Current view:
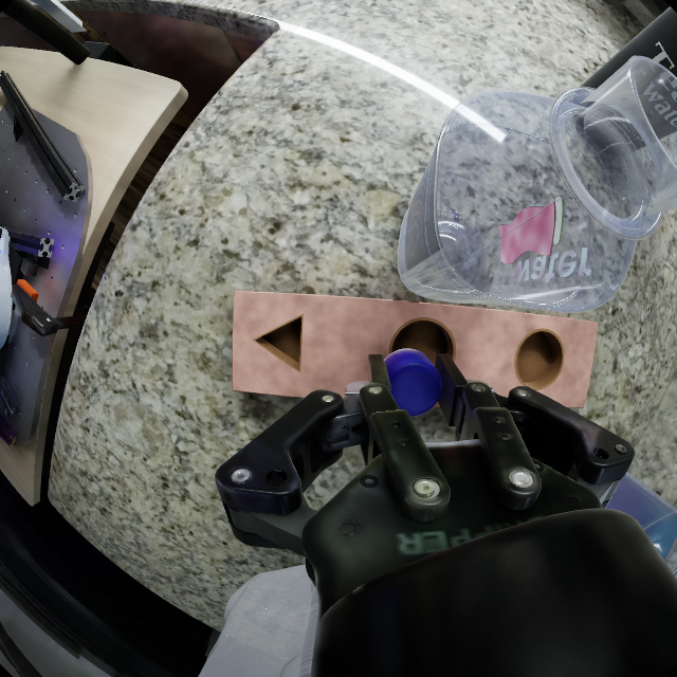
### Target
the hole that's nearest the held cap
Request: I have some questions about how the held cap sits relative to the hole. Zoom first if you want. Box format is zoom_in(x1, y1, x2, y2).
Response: zoom_in(300, 280, 500, 480)
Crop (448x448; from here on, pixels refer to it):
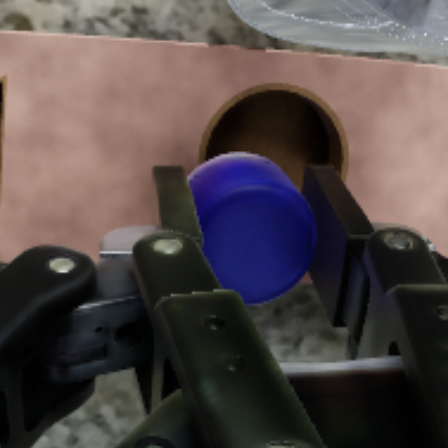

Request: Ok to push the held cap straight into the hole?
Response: No. Tilt the held cap's tail end 3° left and 7° toward the top of the picture, pivoting on its leading end. Shift the held cap 11.2 mm right and 11.2 mm toward the top of the picture. Then slide it straight in.

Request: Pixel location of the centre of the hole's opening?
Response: (275, 161)

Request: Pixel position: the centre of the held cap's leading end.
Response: (235, 213)

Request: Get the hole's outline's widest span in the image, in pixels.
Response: 142

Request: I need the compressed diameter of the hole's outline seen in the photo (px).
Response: 135

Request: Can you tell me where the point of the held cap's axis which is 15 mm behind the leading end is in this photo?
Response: (248, 237)

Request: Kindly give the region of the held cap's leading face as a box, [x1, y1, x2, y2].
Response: [172, 152, 296, 270]

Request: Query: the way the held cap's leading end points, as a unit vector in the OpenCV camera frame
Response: [0.01, -0.25, 0.97]

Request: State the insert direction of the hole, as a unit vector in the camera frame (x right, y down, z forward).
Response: [0.06, -0.13, 0.99]

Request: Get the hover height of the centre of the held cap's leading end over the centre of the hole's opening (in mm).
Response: 9.5

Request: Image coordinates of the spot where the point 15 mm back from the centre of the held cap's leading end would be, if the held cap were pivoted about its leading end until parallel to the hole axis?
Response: (245, 229)

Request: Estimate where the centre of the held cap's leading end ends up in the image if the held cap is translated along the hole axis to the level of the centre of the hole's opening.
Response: (230, 204)
